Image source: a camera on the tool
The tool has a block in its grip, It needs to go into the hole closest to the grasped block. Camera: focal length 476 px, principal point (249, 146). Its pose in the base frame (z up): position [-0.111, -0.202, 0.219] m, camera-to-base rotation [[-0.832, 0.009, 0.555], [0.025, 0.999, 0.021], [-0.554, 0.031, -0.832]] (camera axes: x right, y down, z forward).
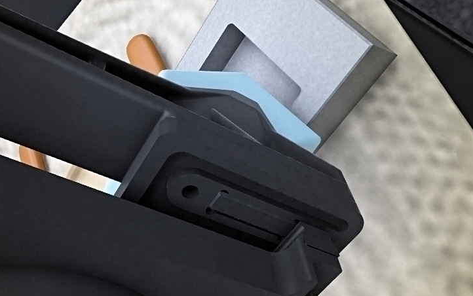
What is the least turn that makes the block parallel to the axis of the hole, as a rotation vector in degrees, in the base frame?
[5, 2, 0]

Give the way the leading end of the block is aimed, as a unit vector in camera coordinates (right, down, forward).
[0.52, -0.11, 0.85]

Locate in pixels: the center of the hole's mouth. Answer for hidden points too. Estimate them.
(235, 96)

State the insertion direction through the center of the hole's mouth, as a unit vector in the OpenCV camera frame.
[0.55, -0.03, 0.83]

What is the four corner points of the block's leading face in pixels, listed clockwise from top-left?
(244, 71), (323, 138), (266, 216), (197, 148)

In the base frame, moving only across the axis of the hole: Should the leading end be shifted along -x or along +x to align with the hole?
+x

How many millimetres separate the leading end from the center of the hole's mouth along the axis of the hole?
3.0 mm

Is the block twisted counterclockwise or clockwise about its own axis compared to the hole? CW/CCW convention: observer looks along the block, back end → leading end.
Counterclockwise

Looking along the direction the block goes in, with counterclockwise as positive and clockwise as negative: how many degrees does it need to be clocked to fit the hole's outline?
-2°

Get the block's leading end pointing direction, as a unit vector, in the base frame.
[0.03, -0.08, -1.00]

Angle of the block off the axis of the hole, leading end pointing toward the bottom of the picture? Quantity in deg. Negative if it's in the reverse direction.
-4

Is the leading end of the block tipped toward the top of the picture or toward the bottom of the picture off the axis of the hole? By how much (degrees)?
4 degrees up

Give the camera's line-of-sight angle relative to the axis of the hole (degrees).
36

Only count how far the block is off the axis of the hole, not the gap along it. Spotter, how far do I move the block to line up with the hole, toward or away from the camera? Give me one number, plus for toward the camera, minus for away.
-14.0 mm

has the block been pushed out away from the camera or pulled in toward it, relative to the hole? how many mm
pulled in toward the camera, 14.0 mm

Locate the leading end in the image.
(255, 144)

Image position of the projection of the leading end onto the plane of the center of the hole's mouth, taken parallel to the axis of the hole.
(259, 144)
